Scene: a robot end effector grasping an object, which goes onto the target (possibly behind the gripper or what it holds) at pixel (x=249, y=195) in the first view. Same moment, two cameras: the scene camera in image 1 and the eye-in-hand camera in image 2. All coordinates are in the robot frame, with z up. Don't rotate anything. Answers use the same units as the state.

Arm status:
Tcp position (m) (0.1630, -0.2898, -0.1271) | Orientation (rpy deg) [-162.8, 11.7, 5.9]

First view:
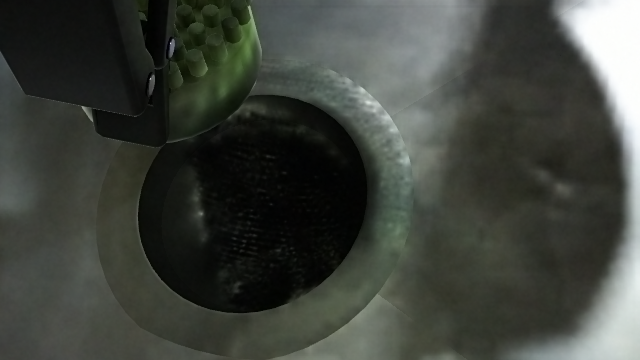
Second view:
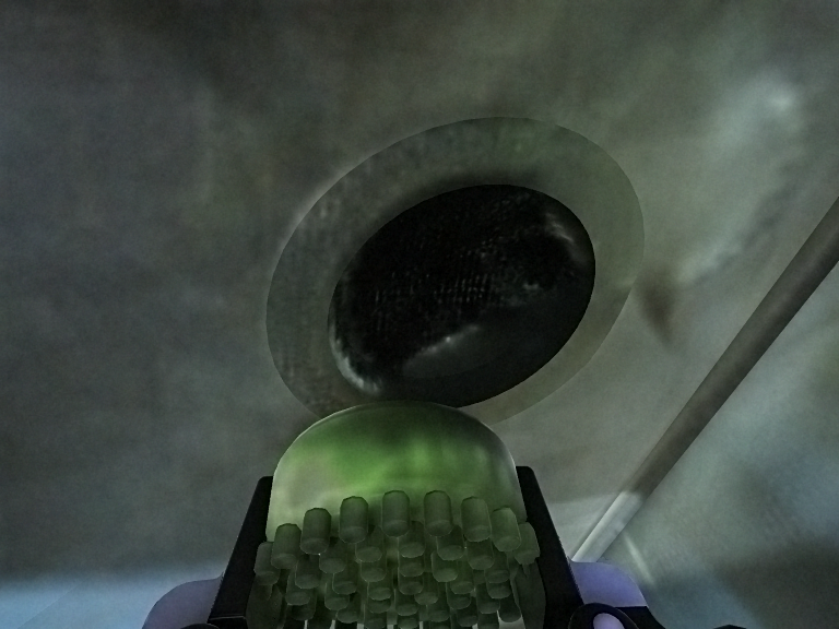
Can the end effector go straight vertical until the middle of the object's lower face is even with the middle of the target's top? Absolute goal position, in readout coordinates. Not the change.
(0.1630, -0.2898, -0.1578)

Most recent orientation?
[-162.8, 11.7, 5.9]
